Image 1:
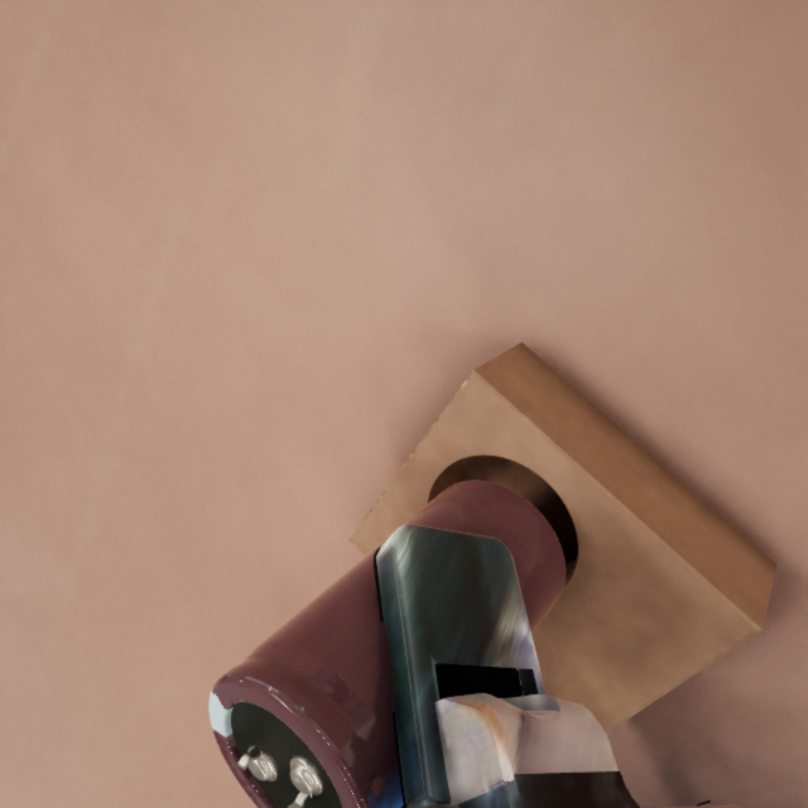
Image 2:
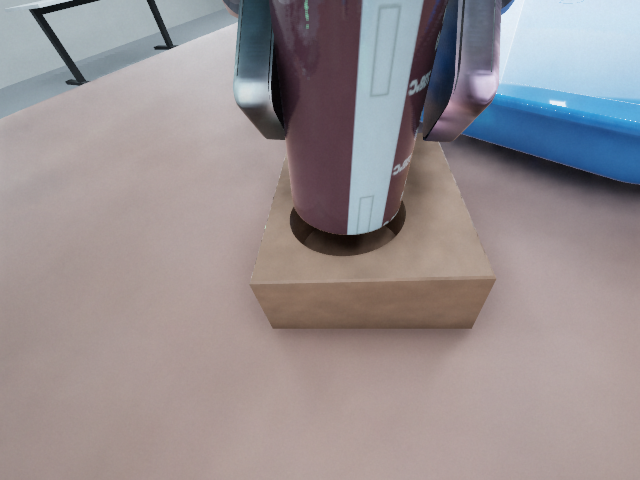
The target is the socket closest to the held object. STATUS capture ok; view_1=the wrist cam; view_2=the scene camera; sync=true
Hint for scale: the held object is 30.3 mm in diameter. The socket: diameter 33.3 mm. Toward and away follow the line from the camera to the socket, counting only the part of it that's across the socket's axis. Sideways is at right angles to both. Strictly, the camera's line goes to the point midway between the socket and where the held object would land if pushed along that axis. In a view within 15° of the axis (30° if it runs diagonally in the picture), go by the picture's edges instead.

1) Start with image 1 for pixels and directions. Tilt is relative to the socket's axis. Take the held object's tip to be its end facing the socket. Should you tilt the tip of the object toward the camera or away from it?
away
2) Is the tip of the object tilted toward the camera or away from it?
toward
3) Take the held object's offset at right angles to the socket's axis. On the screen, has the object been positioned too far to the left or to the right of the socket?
It has been positioned too far to the right.
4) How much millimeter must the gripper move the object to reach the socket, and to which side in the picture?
2 mm to the left
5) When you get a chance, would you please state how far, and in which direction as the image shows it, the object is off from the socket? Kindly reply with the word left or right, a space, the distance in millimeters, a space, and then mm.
right 2 mm
